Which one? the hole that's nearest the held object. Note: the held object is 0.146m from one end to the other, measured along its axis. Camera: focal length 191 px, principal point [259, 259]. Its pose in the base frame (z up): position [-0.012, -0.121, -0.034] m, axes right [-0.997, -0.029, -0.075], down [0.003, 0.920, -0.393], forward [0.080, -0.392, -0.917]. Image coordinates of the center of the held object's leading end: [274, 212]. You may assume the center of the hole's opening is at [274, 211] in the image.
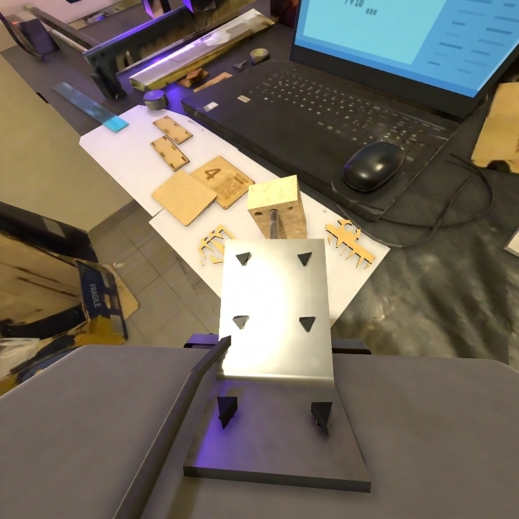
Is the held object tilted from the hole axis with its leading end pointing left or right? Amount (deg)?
1° left
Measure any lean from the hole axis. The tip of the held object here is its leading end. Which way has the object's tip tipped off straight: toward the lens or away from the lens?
Away from the lens, by 7°.
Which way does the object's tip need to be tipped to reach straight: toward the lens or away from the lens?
Toward the lens, by 7°.
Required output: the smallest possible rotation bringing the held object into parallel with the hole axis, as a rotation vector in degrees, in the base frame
[-7, 0, -1]
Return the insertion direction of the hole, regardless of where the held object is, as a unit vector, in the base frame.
[-0.01, -1.00, 0.00]
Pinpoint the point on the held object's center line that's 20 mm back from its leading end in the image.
[274, 228]
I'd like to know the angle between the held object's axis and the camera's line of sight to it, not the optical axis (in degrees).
46
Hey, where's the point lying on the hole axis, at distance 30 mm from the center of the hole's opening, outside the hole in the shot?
[273, 237]
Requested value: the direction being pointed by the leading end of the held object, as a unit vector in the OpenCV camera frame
[0.04, -0.86, 0.51]
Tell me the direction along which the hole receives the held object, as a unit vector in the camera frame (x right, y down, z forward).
[0.04, -0.92, 0.39]
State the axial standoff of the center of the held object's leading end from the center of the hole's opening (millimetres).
2.7
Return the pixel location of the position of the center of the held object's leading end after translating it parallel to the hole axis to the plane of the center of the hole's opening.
[274, 210]
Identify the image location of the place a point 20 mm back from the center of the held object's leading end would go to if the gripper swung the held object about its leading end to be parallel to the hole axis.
[273, 229]
